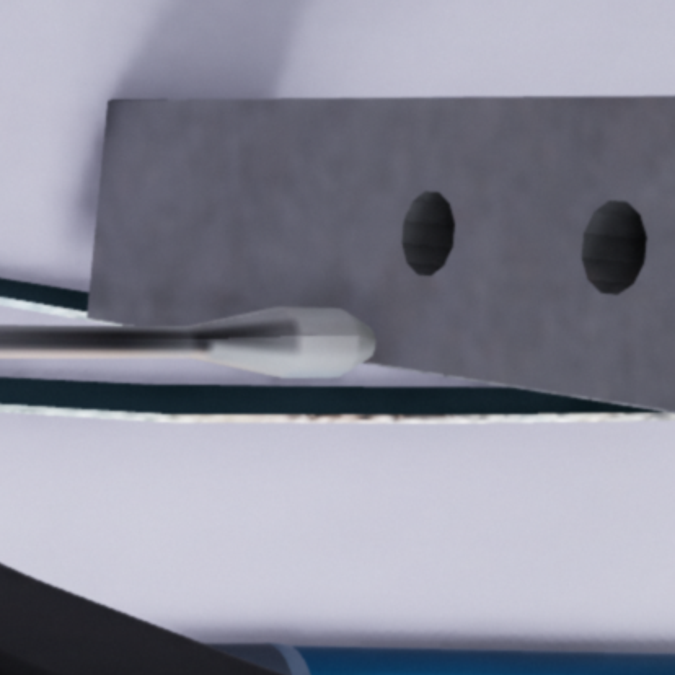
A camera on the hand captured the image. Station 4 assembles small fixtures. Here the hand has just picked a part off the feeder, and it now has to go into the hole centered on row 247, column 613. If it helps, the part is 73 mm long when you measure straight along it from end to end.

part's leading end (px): (364, 342)
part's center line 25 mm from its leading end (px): (36, 341)
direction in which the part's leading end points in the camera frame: [0.82, 0.04, 0.57]
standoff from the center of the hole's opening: 15 mm
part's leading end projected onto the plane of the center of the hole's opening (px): (546, 356)
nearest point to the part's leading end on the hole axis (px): (429, 227)
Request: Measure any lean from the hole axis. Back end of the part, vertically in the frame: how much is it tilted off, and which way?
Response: 3°, down
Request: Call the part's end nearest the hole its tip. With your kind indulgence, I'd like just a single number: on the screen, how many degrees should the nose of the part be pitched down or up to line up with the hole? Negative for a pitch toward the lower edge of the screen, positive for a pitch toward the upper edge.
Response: -3°
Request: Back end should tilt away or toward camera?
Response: away
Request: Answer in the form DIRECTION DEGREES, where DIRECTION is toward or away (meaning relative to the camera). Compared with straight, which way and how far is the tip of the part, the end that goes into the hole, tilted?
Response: away 4
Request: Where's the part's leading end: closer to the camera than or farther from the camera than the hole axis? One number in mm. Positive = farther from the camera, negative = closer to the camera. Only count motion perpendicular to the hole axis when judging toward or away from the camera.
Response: 6
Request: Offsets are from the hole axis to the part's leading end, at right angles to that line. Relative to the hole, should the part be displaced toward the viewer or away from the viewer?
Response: Toward the viewer
